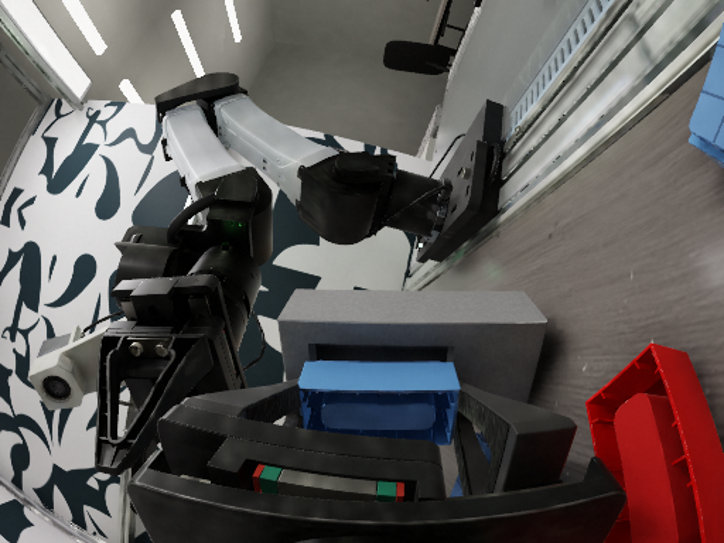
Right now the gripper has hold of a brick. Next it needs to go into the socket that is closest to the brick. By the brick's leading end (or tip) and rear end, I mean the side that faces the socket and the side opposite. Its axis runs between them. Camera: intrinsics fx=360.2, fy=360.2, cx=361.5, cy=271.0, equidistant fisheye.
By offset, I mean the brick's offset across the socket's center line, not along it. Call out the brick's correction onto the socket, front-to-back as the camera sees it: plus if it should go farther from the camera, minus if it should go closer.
-2.3 mm
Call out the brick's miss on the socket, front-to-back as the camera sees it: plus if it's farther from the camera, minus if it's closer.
+2.3 mm
